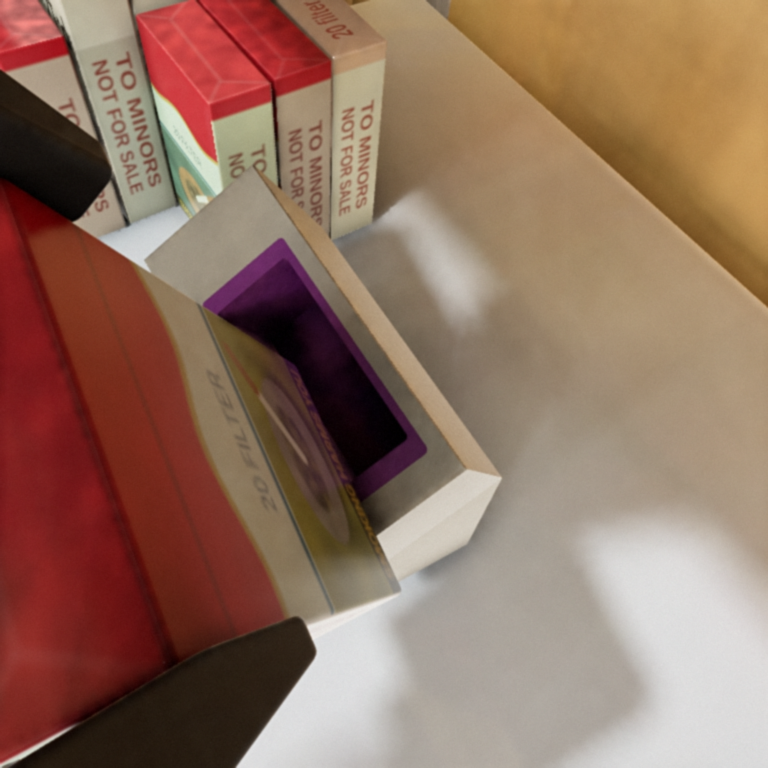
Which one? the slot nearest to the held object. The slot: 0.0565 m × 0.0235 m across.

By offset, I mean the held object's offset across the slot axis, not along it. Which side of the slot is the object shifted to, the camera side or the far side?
The camera side, 11.2 mm.

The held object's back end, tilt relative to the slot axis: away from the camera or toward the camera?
Toward

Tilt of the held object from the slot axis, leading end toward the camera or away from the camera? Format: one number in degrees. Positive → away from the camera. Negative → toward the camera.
4

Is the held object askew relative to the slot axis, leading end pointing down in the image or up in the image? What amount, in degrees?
Down, 3°

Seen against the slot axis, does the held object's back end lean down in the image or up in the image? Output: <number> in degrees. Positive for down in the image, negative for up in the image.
-3

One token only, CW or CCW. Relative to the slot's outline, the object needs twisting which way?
CCW

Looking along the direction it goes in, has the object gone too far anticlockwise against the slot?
No
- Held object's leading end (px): (302, 496)
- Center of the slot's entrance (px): (305, 371)
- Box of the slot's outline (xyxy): [216, 256, 408, 498]
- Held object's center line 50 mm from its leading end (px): (182, 476)
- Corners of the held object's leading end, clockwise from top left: (213, 411), (295, 363), (404, 592), (310, 641)
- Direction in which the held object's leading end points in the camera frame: [0.25, 0.21, 0.95]
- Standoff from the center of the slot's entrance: 0.0089 m
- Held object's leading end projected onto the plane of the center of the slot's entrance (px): (319, 496)
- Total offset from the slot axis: 0.0298 m
